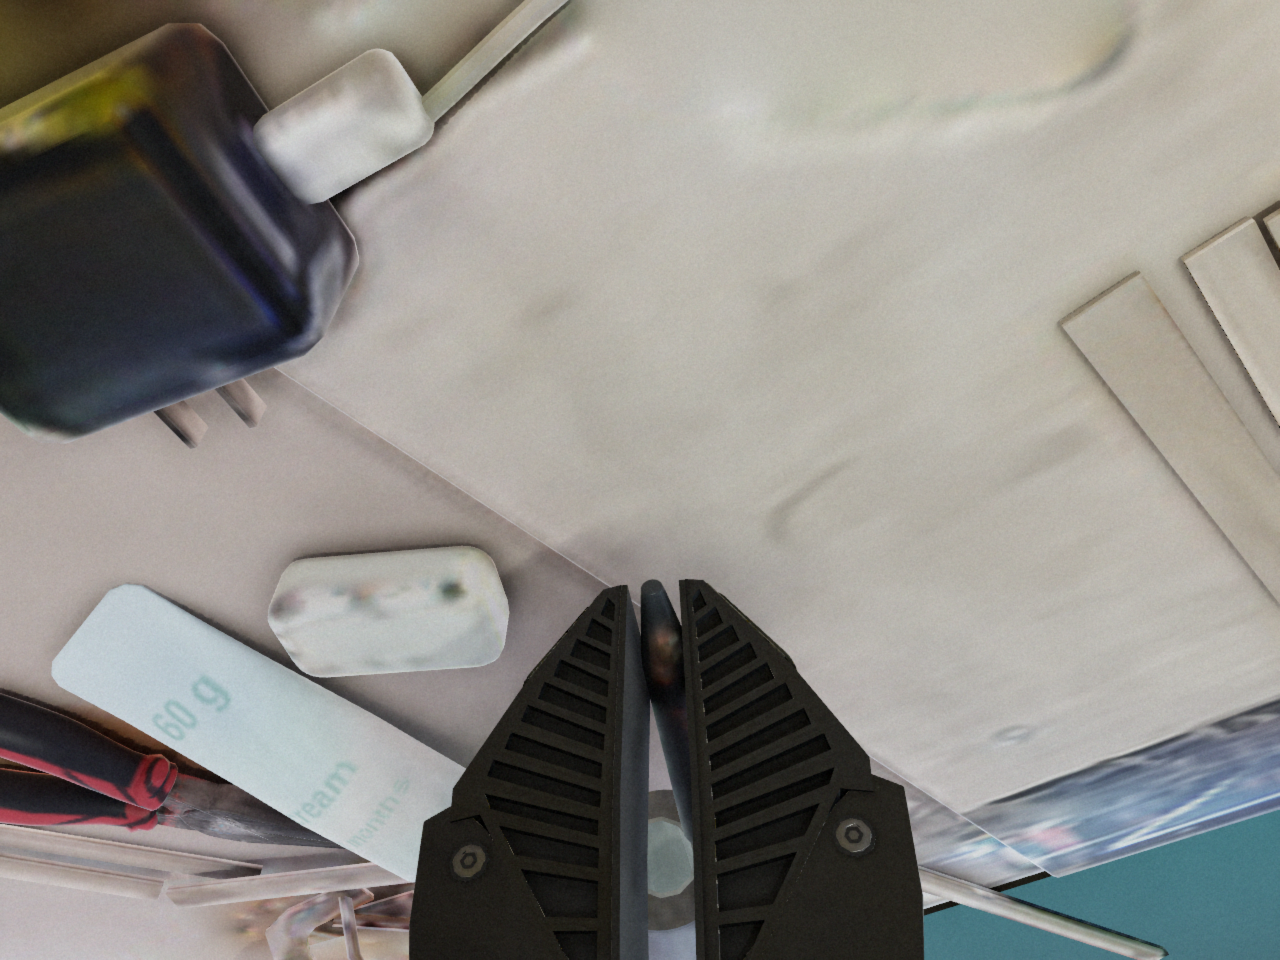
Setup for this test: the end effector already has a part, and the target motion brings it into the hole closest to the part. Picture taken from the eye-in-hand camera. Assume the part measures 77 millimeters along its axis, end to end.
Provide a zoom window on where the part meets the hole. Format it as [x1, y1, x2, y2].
[600, 650, 870, 920]
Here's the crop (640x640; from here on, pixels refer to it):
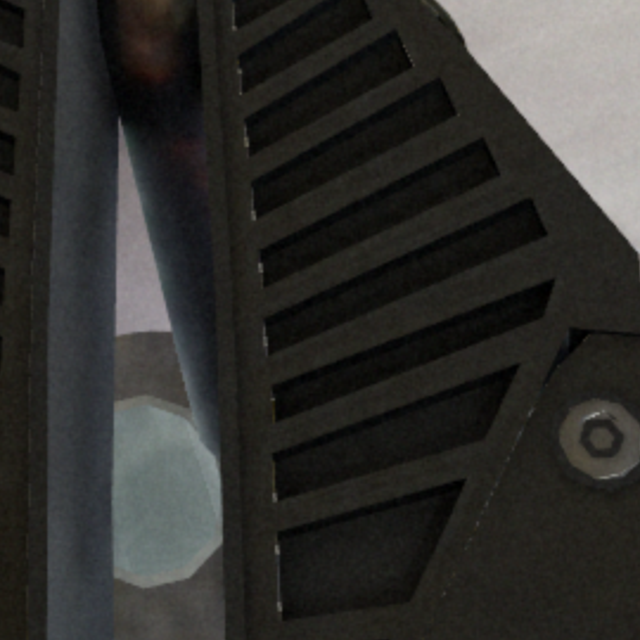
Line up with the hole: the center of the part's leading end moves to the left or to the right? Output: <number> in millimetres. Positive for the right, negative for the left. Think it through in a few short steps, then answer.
Leading end at (248, 423), hole at (145, 488)
Gap along the axis ≈ 2.2 mm
Pushed straight in, it lands at (251, 434)
Its miss has a component of 117.1 px to the right
Scale that way ≈ 10.54 px/mm
Offset = 117.1 / 10.54 = 11.1 mm
Answer: -11.1
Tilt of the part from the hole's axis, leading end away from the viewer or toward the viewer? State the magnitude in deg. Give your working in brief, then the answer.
If it were straight, the part would be seen about 26° from end-on
It's seen about 31° from end-on
Its back end leans 31 - 26 = 5° away from the viewer, so its leading end points toward the viewer
Answer: Toward, 5°
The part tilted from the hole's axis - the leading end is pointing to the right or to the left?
Left
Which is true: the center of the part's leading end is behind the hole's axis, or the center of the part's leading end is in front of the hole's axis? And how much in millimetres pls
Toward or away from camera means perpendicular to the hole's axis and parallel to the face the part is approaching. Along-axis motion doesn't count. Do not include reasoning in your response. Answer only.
Behind, 1.5 mm
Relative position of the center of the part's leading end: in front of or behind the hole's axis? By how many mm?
Behind, 1.5 mm
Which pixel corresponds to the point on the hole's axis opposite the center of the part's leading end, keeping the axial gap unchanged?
(141, 478)
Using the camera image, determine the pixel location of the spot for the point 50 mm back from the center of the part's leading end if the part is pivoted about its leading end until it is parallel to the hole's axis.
(167, 133)
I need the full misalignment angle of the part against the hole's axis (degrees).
5°
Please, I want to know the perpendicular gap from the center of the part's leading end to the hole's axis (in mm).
11.2 mm
